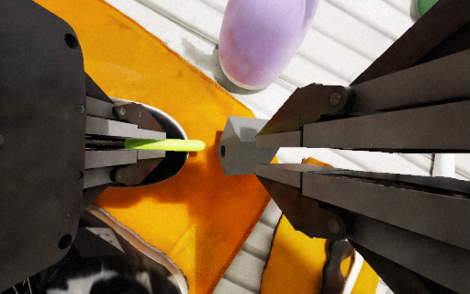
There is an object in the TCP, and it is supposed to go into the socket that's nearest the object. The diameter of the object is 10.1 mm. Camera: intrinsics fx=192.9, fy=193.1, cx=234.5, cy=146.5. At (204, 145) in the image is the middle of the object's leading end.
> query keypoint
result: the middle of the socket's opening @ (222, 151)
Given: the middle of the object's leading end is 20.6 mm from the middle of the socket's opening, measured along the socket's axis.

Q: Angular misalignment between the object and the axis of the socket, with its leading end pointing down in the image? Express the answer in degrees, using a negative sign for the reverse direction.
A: 1
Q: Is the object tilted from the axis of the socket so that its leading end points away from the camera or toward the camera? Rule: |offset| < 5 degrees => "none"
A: none
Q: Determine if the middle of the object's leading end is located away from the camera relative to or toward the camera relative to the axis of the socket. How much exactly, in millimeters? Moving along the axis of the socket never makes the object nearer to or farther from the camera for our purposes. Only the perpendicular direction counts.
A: Unclear from this view: somewhere between 12.0 mm toward and 0.0 mm. I'd look again from closer, or from another side.
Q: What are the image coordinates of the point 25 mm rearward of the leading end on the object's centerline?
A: (176, 144)
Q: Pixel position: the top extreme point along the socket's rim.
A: (223, 145)
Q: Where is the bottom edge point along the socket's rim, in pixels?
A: (222, 157)
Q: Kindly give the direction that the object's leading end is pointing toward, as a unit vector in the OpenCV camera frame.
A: [0.90, 0.03, 0.44]
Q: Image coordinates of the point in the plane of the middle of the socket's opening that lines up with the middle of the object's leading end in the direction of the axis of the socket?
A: (224, 146)
